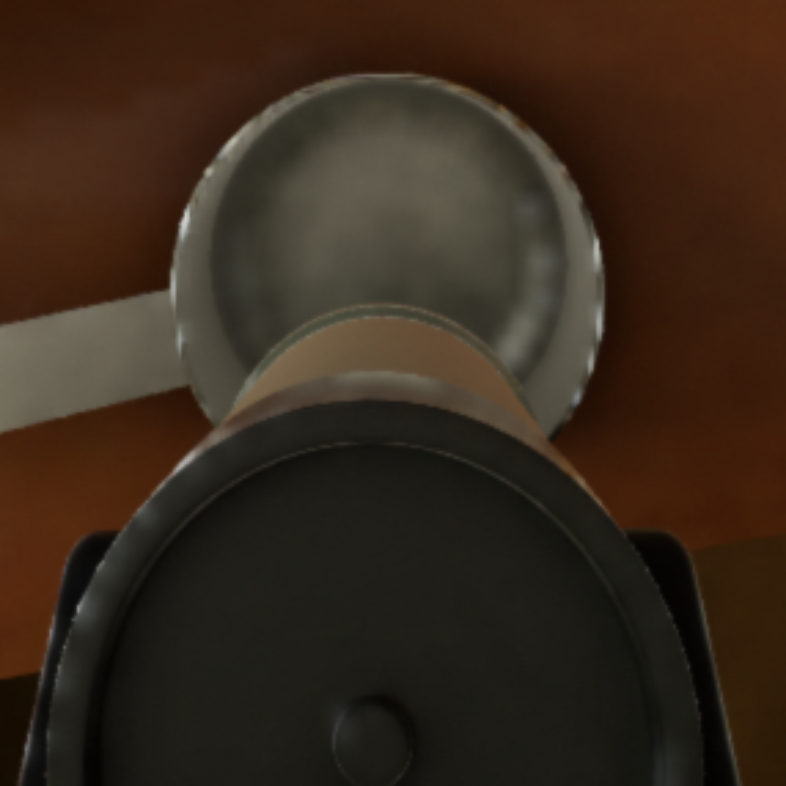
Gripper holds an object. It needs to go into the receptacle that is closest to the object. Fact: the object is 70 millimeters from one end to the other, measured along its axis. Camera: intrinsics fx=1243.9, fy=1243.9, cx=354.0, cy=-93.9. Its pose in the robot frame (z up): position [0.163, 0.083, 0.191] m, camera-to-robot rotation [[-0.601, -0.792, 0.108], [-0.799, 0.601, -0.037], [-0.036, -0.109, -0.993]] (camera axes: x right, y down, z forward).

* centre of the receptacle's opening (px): (385, 290)
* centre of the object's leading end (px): (382, 472)
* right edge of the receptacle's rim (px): (598, 292)
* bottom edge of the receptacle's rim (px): (386, 511)
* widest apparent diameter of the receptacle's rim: 434 px
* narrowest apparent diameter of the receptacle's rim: 419 px
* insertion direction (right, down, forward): [0.04, 0.11, 0.99]
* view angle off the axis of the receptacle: 10.9°
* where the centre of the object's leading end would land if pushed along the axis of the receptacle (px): (385, 397)
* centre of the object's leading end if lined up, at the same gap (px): (383, 342)
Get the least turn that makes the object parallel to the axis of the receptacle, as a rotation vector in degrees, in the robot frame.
[-5, -6, 0]
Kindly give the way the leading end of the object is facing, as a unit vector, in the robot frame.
[-0.11, 0.09, -0.99]
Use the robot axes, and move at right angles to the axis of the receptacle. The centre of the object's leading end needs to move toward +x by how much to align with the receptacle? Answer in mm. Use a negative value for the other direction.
10.2
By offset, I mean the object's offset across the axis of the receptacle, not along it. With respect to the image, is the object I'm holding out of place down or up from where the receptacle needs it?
down
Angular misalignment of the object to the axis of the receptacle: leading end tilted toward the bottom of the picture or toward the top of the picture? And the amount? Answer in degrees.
down, 8.1°
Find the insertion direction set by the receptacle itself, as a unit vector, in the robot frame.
[0.00, 0.00, -1.00]
